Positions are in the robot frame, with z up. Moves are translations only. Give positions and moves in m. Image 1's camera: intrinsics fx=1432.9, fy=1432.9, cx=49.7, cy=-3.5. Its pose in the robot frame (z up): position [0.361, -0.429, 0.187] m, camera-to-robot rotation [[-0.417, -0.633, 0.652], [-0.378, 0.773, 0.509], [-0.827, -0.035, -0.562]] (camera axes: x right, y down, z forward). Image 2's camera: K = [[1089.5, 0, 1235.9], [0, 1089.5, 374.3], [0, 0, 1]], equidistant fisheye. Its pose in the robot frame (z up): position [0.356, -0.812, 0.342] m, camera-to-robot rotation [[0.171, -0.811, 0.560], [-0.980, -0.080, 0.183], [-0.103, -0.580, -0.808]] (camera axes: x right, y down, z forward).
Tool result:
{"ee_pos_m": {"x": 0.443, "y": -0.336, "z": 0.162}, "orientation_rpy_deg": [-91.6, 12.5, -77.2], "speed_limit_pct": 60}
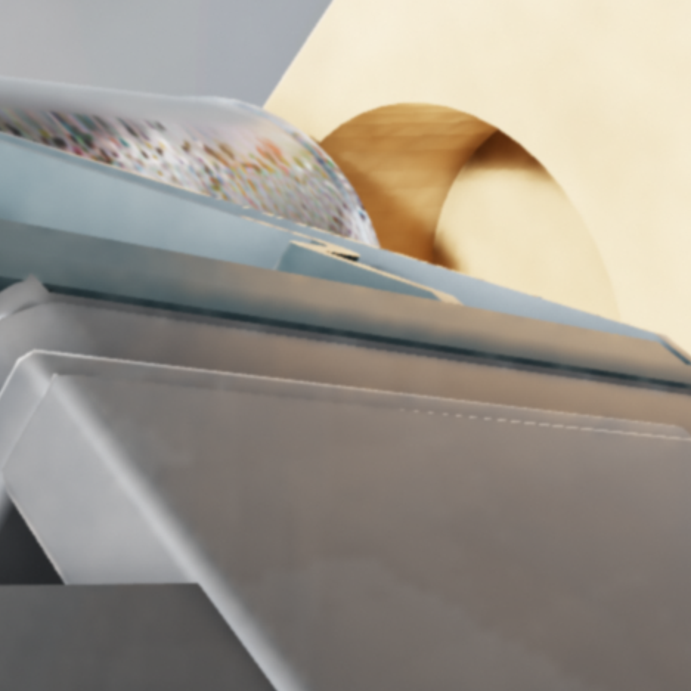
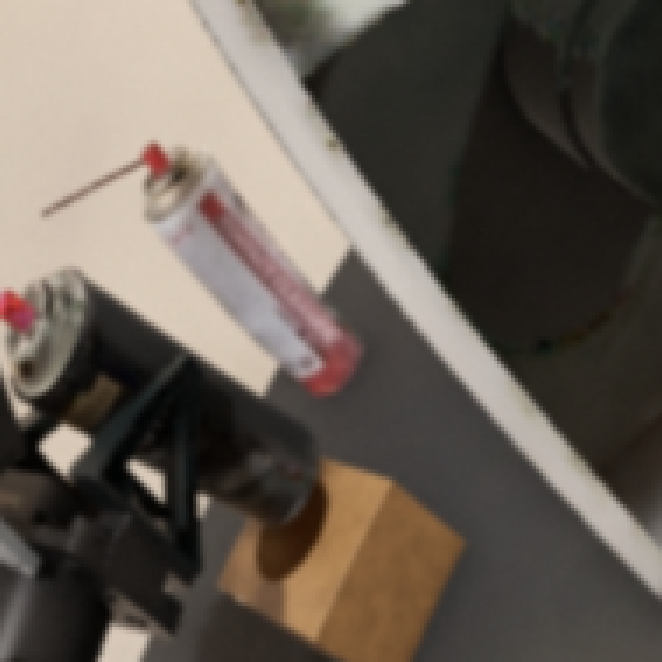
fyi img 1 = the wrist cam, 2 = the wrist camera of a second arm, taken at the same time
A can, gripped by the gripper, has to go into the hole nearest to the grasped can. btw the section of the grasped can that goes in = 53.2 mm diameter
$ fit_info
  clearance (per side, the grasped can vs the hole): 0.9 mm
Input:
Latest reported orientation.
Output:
[-91.6, 12.5, -77.2]
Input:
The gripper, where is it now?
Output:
{"x": 0.443, "y": -0.336, "z": 0.162}
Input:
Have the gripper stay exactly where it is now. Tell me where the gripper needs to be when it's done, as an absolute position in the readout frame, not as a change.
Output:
{"x": 0.443, "y": -0.336, "z": 0.162}
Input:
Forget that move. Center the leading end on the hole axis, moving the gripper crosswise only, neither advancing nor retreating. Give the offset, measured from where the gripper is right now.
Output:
{"x": -0.022, "y": -0.017, "z": 0.000}
